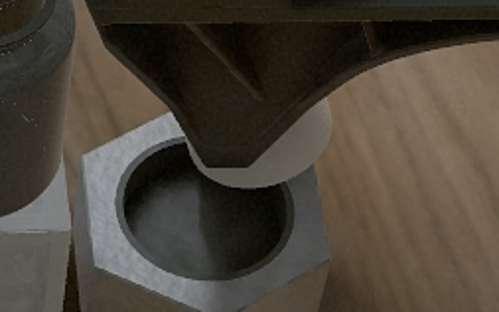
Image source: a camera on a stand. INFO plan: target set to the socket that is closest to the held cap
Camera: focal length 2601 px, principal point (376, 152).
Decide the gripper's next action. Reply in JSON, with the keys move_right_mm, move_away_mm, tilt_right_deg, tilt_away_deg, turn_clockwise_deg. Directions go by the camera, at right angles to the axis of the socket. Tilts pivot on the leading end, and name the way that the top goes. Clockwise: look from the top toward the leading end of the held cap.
{"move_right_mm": -10.2, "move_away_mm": -20.4, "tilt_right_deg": 19, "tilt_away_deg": -2, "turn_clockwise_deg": 0}
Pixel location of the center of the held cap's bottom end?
(260, 133)
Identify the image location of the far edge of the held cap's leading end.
(271, 79)
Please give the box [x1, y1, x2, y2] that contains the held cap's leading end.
[189, 79, 332, 188]
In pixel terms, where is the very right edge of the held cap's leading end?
(332, 131)
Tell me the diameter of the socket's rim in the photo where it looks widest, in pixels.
165 px
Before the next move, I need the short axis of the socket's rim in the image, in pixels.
132 px
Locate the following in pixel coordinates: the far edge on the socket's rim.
(218, 143)
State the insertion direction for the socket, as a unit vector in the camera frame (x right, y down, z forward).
[-0.16, 0.61, 0.78]
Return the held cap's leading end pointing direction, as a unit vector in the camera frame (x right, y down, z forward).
[0.16, 0.66, 0.74]
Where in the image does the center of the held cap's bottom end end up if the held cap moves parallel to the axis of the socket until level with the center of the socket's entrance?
(256, 152)
